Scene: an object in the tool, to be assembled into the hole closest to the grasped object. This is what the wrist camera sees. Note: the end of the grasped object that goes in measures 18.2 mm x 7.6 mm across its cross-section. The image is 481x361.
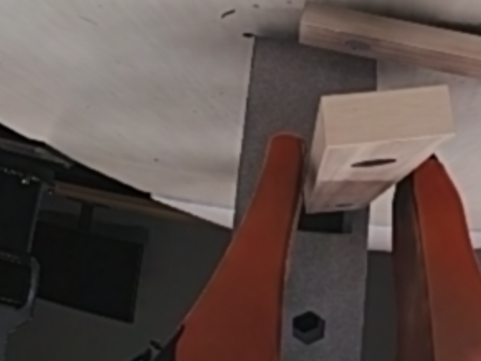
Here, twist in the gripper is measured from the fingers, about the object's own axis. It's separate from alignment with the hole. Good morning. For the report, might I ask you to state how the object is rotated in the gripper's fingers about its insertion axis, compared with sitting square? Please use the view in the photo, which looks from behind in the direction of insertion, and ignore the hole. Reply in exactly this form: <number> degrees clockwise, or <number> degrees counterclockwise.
10 degrees counterclockwise
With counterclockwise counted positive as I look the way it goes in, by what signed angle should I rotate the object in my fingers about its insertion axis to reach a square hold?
-10°
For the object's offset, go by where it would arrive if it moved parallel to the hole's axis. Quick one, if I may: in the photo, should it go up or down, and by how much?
Down, 5 mm
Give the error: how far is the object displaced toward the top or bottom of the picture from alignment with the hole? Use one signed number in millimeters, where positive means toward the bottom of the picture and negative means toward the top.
-5 mm
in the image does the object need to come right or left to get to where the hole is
left
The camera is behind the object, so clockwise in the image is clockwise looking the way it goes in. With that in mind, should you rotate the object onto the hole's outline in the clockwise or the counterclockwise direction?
Rotate it in the clockwise direction.
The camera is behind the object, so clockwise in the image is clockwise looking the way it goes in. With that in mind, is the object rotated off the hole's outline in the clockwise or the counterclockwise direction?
It's rotated off in the counterclockwise direction.
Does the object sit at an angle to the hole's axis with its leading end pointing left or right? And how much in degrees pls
Right, 1°
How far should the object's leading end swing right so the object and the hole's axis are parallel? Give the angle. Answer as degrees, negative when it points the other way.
-1
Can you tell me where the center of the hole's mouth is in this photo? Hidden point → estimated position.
(317, 214)
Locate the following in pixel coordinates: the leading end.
(334, 199)
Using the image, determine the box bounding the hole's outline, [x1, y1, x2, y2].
[280, 193, 353, 234]
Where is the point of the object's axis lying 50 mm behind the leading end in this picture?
(348, 177)
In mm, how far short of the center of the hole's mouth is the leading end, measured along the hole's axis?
Unclear when looking along the axis: about 0 to 20 mm. A side view would settle it.
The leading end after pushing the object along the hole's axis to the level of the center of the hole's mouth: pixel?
(333, 200)
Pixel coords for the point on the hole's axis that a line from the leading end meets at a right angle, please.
(318, 213)
